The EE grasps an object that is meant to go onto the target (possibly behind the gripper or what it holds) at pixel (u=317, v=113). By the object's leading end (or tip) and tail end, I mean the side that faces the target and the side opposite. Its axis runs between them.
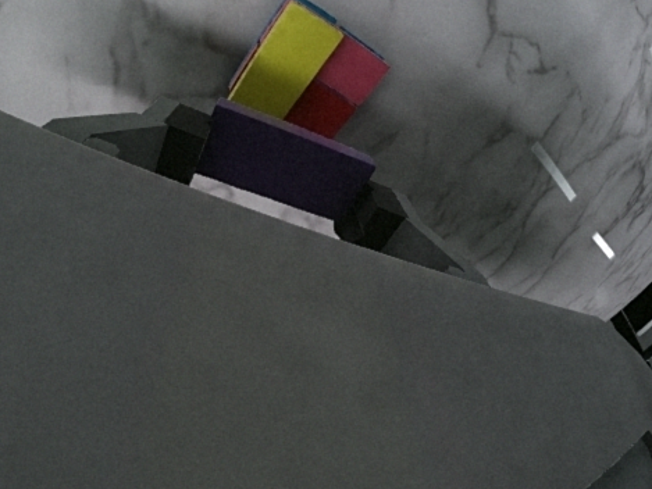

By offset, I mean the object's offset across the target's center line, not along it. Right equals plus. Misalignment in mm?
-12.8 mm

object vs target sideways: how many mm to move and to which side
12.8 mm, right

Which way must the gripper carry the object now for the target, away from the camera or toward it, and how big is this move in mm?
Away from the camera, 7.2 mm.

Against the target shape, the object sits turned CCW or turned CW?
CCW

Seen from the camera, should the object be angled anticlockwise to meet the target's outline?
No

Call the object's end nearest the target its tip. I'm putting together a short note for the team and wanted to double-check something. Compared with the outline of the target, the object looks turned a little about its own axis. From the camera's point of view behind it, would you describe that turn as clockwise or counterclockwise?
Counterclockwise

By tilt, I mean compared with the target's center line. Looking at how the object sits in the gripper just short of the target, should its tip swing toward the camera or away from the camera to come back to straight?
Its tip should swing 7° toward the camera.

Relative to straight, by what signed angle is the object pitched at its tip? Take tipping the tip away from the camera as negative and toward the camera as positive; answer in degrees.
-7°

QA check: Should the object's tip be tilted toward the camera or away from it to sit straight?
The tip should be tilted 7° toward the camera.
